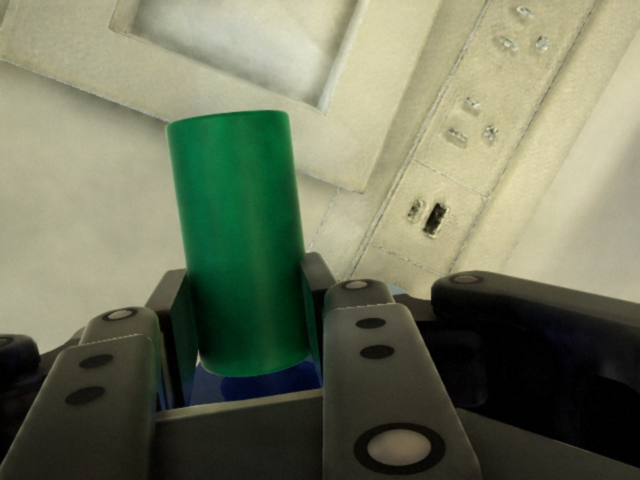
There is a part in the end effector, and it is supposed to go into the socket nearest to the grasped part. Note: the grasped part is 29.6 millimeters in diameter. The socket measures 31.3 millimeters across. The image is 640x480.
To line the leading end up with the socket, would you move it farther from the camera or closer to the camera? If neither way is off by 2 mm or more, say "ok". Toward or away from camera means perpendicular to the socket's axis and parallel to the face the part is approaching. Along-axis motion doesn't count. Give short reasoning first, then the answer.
Leading end at (259,355), socket at (278,383)
Gap along the axis ≈ 11.2 mm
Pushed straight in, it lands at (259,394)
Its miss has a component of 10.5 px closer to the camera
Scale that way ≈ 1.88 px/mm
Offset = 10.5 / 1.88 = 5.6 mm
Answer: farther
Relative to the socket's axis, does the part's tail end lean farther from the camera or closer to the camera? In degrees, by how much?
farther, 6 degrees
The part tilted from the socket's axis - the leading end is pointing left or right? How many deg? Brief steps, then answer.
Leading end at (259,355)
50 mm back along its center line: (232,158)
If it were straight, that would be at (257,158)
The difference has a component of 26.4 px left
At about 4.23 px/mm, that's 26.4 / 4.23 = 6.2 mm
Its tail end leans asin(6.2 / 50) = 7° that way, so its leading end points right
Answer: right, 7 degrees
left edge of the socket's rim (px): (220,385)
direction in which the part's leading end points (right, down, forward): [0.12, 0.98, 0.14]
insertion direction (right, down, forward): [-0.02, 0.97, 0.24]
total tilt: 9 degrees
